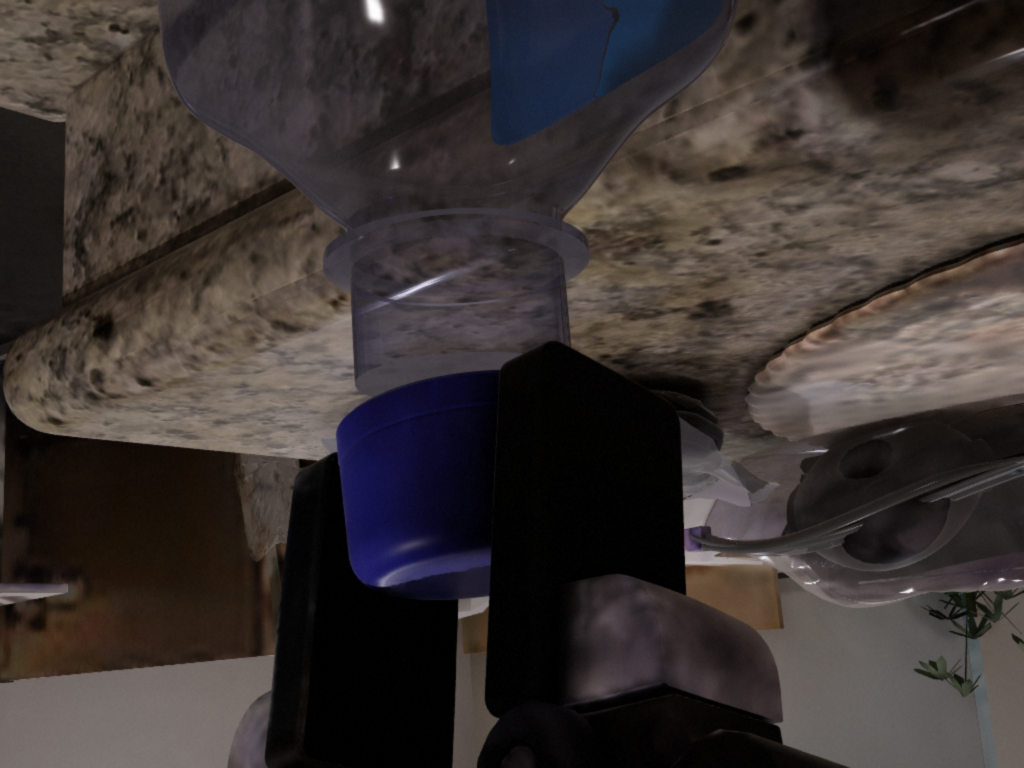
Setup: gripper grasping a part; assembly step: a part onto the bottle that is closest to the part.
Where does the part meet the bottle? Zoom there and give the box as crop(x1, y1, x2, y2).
crop(240, 180, 690, 630)
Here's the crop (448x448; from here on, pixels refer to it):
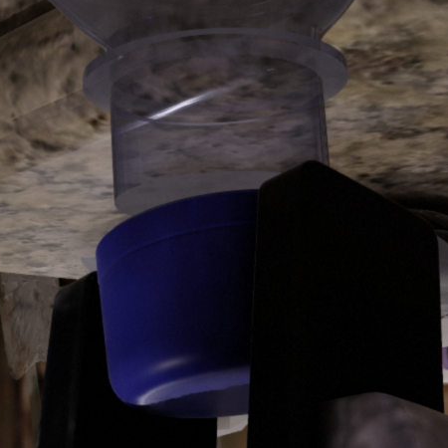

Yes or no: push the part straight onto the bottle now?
No. Tilt the part's rear end 4° to the left and 8° further from the camera, pivoting on its leading end. Then push it straight on.
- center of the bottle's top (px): (223, 199)
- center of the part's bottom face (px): (227, 239)
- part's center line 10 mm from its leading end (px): (237, 320)
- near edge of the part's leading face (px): (223, 188)
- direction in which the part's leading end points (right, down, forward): [-0.13, -0.92, 0.37]
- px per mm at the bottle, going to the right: 8.4
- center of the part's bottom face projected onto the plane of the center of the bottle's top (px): (225, 198)
